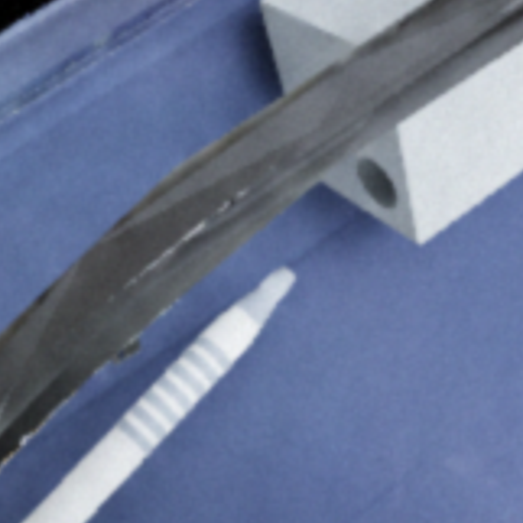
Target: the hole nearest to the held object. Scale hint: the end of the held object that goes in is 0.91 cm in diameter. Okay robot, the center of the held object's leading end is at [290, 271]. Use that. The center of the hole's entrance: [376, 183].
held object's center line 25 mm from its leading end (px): [213, 353]
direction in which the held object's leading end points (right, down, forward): [0.68, -0.71, 0.18]
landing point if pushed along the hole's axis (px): [394, 196]
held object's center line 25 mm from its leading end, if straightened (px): [198, 337]
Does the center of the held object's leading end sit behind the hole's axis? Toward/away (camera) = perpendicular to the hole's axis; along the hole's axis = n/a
no
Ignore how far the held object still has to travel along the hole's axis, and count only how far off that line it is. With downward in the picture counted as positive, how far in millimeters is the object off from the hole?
+4.6 mm
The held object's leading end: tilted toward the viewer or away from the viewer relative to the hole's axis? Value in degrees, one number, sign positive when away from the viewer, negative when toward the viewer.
2
